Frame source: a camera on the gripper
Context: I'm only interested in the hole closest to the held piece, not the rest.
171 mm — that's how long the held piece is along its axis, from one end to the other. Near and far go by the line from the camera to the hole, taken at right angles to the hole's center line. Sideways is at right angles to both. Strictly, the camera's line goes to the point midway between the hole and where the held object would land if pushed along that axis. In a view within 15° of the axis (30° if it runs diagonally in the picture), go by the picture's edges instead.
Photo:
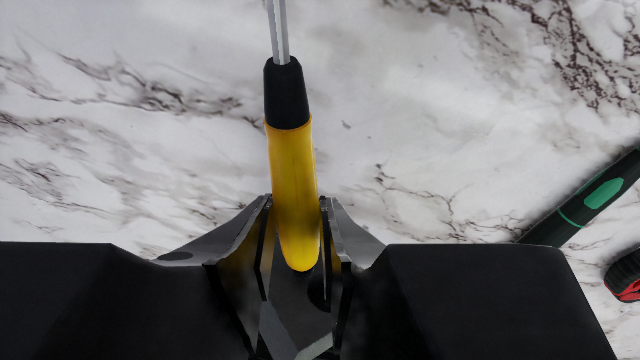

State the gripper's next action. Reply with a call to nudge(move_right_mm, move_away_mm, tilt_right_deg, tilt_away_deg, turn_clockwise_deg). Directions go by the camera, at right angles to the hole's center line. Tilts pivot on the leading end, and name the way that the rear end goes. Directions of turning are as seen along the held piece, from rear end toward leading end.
nudge(16.8, -1.6, 14, 9, 0)
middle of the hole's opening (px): (327, 291)
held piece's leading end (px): (303, 272)
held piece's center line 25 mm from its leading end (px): (300, 247)
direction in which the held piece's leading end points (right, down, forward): [0.02, 0.71, 0.70]
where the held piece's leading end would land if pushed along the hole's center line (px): (302, 275)
